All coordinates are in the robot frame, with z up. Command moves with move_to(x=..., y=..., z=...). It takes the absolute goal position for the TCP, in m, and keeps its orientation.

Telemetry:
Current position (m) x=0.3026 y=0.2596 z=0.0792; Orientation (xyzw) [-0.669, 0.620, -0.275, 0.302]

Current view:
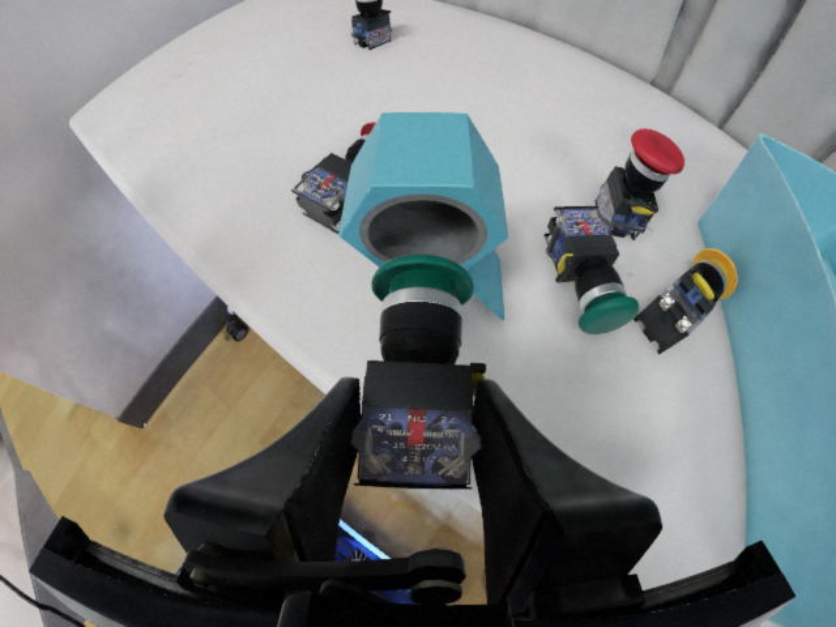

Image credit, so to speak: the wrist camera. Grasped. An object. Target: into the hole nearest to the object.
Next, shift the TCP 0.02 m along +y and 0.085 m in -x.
move_to(x=0.2176, y=0.2796, z=0.0792)
